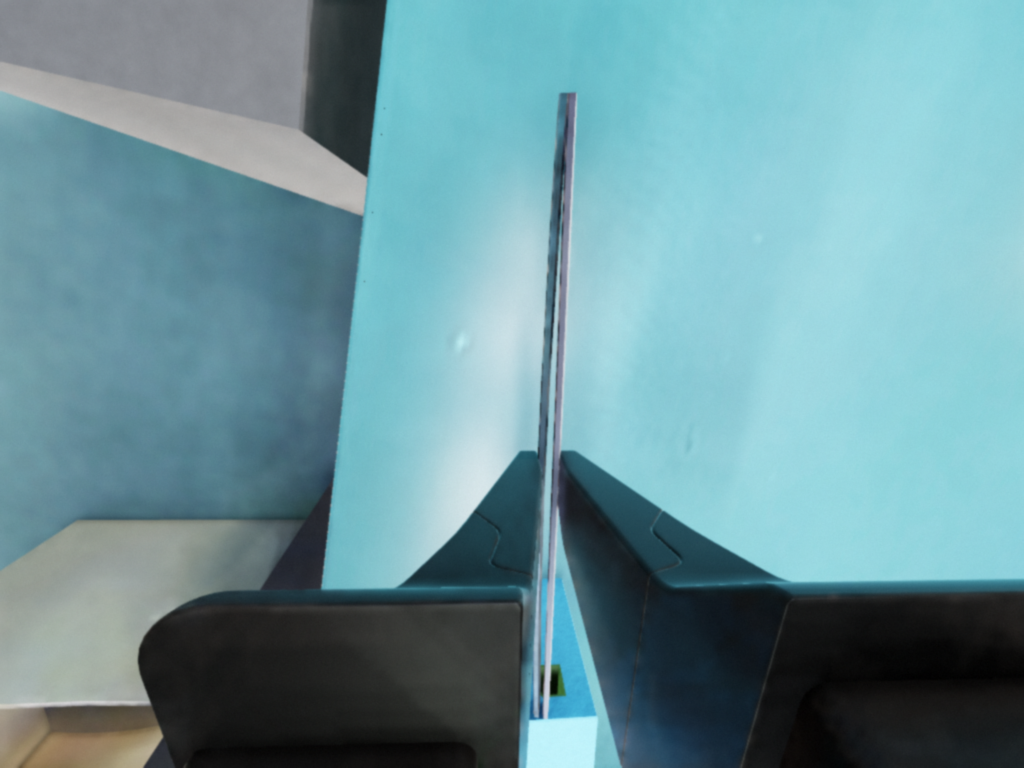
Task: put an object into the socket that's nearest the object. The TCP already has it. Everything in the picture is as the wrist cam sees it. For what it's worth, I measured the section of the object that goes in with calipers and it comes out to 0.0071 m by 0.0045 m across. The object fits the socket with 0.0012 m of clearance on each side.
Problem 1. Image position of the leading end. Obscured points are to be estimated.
[541, 709]
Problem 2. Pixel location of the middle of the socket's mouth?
[550, 680]
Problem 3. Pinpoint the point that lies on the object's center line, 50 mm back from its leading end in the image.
[547, 567]
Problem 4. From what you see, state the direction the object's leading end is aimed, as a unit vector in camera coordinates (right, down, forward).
[-0.01, 0.94, 0.33]
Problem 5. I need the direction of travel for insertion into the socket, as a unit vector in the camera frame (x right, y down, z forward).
[-0.01, 0.96, 0.27]
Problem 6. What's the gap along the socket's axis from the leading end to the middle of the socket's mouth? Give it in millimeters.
0 mm
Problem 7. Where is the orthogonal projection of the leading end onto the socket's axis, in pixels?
[550, 679]
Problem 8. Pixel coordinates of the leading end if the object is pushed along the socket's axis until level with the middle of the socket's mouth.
[541, 710]
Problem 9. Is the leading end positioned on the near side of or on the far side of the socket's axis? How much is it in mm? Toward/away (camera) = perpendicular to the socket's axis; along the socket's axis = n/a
near side, 10 mm
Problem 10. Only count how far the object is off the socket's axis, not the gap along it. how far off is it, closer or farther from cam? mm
closer, 10 mm
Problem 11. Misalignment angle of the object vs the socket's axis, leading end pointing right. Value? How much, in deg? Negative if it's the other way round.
0
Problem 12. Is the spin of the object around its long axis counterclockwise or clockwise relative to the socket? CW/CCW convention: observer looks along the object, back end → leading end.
clockwise
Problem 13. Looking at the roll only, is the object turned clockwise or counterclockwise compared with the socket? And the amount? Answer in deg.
clockwise, 13°
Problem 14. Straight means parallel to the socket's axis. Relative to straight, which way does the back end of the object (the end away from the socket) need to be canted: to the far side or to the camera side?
Far side
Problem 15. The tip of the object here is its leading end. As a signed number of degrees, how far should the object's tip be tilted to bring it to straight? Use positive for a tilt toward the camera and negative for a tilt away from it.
+4°
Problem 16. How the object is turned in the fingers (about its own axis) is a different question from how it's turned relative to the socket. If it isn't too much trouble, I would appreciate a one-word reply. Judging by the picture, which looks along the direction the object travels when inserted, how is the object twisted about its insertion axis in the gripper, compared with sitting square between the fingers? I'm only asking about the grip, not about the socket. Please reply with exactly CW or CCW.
CW
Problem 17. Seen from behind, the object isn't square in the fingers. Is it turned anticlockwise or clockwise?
clockwise
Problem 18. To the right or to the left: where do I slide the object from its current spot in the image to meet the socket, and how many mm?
To the right, 2 mm
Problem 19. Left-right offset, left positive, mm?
2 mm
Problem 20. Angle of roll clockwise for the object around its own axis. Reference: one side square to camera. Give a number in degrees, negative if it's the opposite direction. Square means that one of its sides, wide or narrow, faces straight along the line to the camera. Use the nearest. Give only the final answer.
3
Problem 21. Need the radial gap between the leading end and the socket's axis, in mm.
10 mm
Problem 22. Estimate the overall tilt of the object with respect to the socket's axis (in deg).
4°
